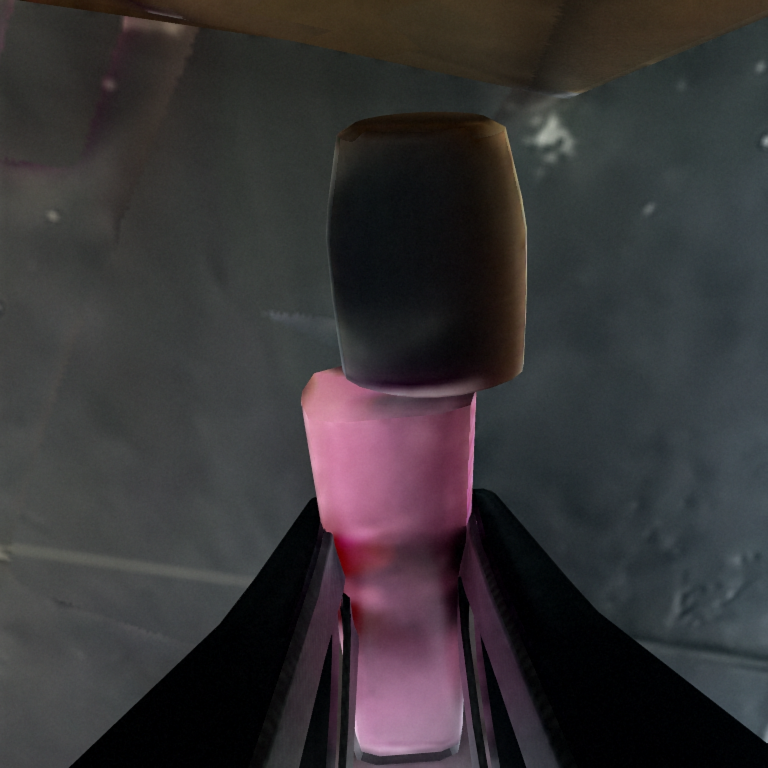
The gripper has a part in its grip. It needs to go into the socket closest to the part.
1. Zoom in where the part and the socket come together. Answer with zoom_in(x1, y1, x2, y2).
zoom_in(280, 438, 610, 768)
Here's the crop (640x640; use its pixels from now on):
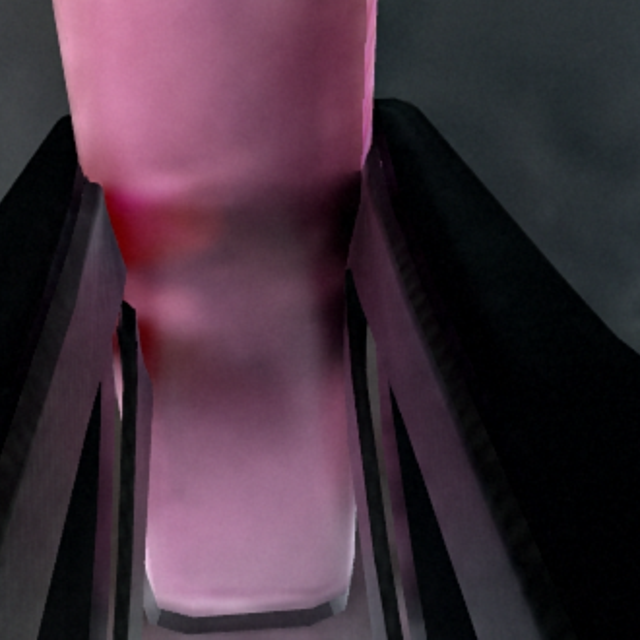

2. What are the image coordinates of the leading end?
(249, 558)

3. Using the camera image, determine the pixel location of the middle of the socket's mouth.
(243, 562)

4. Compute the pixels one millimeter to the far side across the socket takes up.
10.5

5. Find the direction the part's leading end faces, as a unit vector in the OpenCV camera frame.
[0.05, 0.77, 0.63]

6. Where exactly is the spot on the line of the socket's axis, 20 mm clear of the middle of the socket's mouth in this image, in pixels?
(240, 481)

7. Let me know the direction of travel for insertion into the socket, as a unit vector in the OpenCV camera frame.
[0.04, 0.72, 0.70]

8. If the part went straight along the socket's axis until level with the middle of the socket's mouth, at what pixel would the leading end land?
(249, 562)

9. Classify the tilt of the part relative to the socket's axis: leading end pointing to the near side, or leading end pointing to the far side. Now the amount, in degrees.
5 deg to the near side

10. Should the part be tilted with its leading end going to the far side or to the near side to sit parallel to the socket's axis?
far side

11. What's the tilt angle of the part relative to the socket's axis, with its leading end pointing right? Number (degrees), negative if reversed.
1

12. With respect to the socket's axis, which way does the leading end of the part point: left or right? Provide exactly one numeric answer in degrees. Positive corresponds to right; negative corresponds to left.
1

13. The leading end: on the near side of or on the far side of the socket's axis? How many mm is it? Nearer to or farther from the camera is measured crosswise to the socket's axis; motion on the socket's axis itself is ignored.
0.0 mm
